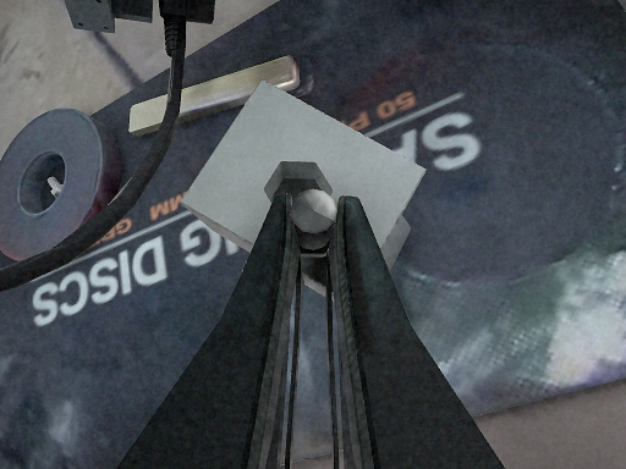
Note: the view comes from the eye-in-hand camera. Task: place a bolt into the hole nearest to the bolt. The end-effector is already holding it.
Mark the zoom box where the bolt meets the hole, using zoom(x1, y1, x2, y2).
zoom(170, 80, 470, 380)
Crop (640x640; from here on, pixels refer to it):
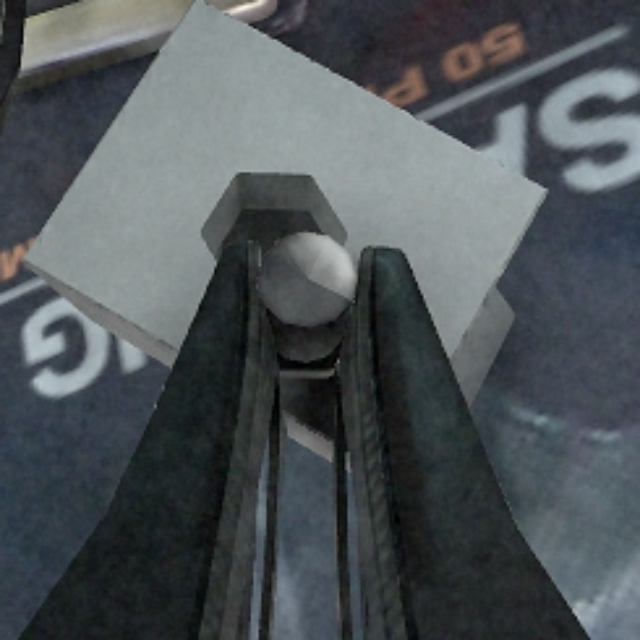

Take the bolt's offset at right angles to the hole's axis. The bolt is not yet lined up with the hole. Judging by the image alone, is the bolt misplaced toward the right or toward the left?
Toward the right

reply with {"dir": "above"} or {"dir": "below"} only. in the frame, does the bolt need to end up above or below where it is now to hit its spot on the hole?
{"dir": "above"}

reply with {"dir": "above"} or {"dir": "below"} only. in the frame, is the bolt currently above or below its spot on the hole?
{"dir": "below"}

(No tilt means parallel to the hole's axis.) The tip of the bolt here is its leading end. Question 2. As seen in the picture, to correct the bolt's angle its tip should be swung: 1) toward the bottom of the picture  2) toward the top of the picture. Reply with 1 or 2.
2

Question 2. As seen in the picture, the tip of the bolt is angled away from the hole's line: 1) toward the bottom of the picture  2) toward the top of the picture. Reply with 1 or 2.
1
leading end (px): [303, 333]
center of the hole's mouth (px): [274, 234]
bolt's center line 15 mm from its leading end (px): [306, 302]
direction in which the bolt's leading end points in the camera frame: [-0.02, 0.20, 0.98]
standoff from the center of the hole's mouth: 0.2 cm
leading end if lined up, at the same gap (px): [274, 228]
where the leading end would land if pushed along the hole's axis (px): [303, 336]
